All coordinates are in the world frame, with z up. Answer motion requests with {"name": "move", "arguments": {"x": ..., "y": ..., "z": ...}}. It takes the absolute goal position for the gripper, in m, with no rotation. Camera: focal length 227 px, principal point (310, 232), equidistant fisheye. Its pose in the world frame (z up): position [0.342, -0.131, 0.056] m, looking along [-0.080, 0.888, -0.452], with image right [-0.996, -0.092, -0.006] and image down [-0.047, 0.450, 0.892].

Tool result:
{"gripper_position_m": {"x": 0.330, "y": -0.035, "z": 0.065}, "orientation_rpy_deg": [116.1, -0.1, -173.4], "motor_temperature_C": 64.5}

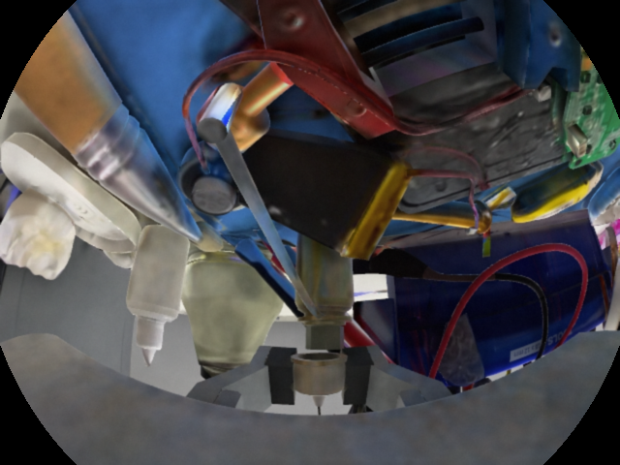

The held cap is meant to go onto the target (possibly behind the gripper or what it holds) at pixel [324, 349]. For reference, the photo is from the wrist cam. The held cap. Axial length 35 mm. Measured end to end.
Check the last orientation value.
[116.1, -0.1, -173.4]
